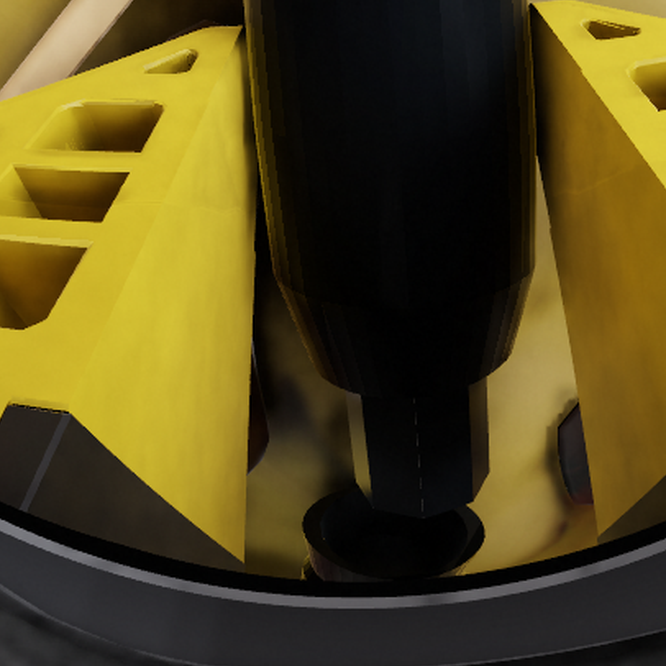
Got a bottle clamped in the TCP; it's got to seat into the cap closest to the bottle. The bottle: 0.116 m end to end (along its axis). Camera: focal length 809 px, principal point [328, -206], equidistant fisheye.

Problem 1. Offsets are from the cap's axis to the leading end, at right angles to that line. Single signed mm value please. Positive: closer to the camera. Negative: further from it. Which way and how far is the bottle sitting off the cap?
-2

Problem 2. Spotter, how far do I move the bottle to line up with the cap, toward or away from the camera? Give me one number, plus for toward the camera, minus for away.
+2 mm

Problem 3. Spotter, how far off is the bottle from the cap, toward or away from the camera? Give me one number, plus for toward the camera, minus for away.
-2 mm

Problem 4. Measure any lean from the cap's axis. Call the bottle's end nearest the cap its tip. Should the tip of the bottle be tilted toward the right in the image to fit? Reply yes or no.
no

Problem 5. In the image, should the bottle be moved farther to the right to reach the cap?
No

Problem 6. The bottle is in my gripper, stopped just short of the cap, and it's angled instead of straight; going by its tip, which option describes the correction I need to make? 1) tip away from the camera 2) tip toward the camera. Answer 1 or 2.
2

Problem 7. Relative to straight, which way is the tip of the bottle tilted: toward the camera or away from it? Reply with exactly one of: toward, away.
away

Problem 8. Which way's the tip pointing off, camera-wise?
Away from the camera.
